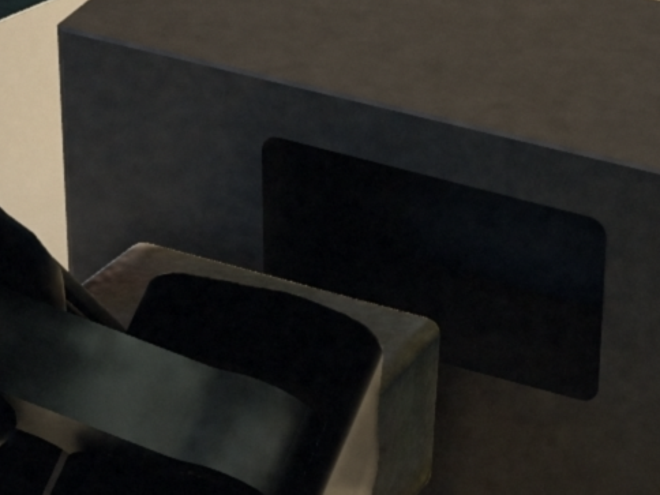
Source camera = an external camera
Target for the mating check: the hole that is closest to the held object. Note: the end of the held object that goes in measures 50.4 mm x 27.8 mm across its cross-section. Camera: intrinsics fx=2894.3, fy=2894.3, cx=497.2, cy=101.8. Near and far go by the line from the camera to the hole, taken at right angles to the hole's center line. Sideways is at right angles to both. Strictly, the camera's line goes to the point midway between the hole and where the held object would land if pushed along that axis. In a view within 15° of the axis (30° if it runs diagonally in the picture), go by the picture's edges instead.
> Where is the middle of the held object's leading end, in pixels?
(285, 357)
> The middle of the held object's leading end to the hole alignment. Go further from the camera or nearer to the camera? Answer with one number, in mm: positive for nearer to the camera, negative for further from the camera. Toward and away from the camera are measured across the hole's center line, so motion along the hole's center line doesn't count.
23.4
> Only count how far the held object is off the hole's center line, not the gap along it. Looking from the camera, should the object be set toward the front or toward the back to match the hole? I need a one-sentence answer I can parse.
It should be set toward the front.
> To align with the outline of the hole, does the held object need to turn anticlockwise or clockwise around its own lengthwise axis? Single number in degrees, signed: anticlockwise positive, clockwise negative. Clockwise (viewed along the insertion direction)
0
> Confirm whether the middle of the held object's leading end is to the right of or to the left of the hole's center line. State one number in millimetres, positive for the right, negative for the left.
-7.1
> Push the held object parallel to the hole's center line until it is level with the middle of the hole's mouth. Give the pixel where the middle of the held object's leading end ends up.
(312, 327)
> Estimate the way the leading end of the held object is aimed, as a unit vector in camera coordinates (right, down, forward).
[0.38, -0.33, 0.86]
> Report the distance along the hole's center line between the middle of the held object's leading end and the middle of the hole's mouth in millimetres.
8.7 mm
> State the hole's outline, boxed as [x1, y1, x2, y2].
[261, 133, 608, 404]
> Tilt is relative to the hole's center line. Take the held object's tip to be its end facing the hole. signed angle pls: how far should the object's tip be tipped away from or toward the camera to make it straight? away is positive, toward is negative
-6°
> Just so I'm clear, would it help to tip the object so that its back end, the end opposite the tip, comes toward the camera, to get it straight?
No
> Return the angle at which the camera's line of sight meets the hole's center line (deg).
39
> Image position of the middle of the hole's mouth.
(429, 268)
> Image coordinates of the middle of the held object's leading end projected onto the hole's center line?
(403, 298)
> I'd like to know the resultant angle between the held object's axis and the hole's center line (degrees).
6
